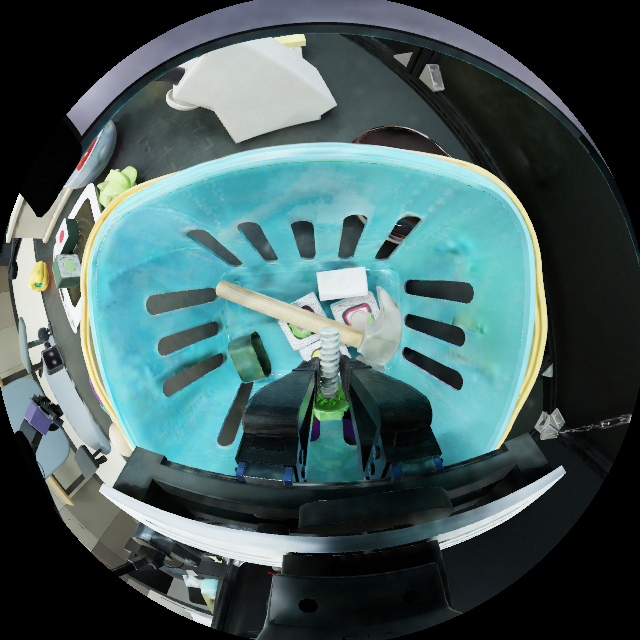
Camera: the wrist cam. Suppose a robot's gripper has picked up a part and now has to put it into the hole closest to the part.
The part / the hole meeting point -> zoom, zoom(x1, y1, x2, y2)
zoom(180, 250, 440, 510)
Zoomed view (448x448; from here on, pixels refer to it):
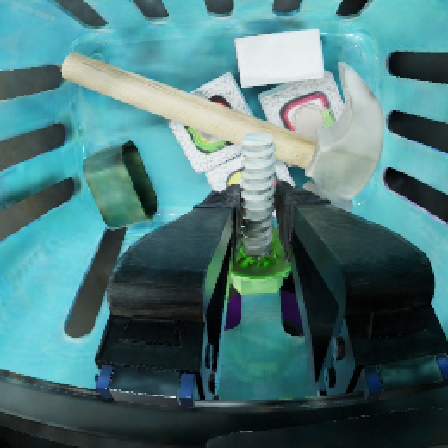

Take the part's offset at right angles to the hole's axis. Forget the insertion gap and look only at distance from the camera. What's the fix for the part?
Move it away from the camera.

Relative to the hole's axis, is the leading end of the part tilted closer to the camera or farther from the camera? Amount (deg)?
farther, 9°

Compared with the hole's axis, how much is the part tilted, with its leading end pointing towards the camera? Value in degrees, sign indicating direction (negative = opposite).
-9

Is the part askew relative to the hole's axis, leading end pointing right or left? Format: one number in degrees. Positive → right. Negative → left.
-1
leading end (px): (256, 274)
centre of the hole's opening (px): (269, 341)
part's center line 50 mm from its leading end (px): (258, 161)
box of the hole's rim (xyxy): [233, 320, 304, 366]
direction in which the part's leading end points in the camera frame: [0.01, 0.95, 0.32]
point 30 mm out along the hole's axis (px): (270, 296)
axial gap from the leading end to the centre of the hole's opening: 54 mm
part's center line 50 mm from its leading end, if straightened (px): (257, 153)
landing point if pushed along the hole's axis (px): (255, 366)
